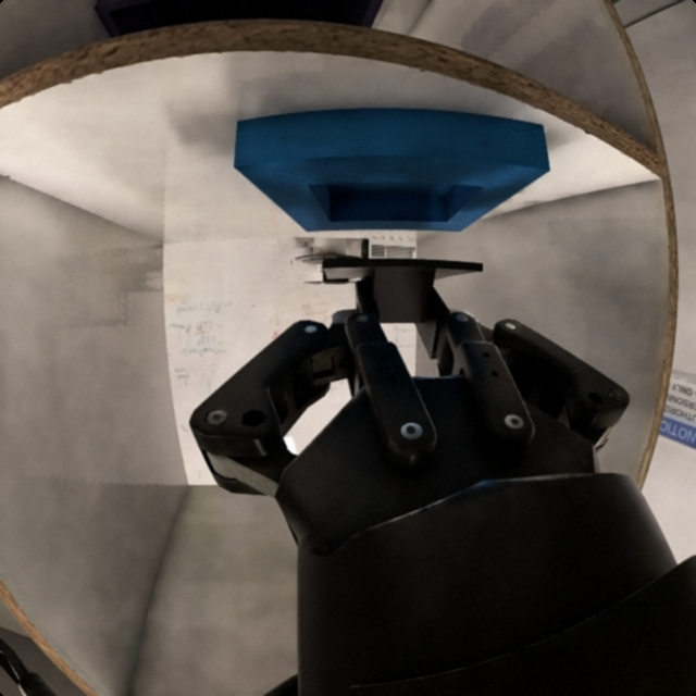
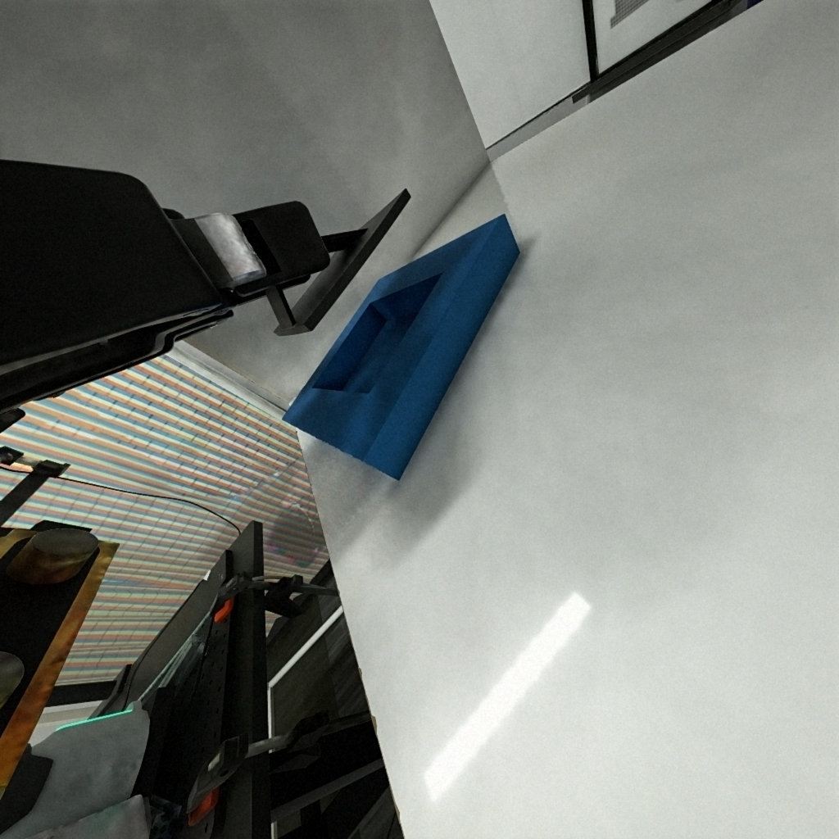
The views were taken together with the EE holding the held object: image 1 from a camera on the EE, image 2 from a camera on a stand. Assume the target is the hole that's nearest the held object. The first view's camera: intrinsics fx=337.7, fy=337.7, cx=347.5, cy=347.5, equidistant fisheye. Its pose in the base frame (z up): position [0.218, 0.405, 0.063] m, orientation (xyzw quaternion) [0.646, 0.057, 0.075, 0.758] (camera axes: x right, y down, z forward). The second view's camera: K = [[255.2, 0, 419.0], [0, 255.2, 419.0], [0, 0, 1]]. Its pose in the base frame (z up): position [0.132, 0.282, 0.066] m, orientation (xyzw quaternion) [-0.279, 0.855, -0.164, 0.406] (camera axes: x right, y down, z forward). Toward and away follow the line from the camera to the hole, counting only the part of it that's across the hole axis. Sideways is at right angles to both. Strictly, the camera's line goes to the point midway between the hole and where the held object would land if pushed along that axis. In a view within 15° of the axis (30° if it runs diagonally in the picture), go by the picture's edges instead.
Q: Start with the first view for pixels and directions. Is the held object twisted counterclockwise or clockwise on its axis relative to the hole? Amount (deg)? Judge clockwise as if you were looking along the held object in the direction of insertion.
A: clockwise, 6 degrees

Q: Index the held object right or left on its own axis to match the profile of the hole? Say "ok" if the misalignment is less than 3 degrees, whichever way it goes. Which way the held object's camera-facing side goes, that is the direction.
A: left

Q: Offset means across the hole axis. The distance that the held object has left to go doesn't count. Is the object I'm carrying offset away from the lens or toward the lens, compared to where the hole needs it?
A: It's offset away from the lens.

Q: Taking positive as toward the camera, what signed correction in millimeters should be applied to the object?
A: +9 mm

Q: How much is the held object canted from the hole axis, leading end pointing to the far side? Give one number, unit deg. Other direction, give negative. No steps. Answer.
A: 1
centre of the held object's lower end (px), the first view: (392, 265)
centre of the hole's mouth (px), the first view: (392, 205)
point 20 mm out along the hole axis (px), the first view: (393, 246)
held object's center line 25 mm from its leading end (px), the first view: (392, 316)
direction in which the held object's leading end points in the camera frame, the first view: [-0.01, -0.99, -0.14]
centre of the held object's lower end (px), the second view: (336, 279)
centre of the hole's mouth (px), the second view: (369, 336)
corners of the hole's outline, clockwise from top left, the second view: (370, 302), (443, 272), (368, 393), (311, 387)
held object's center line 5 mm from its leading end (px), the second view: (327, 270)
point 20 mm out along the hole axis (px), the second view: (339, 307)
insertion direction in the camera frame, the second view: [0.60, 0.51, 0.62]
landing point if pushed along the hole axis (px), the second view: (378, 323)
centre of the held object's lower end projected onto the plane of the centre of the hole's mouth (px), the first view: (391, 210)
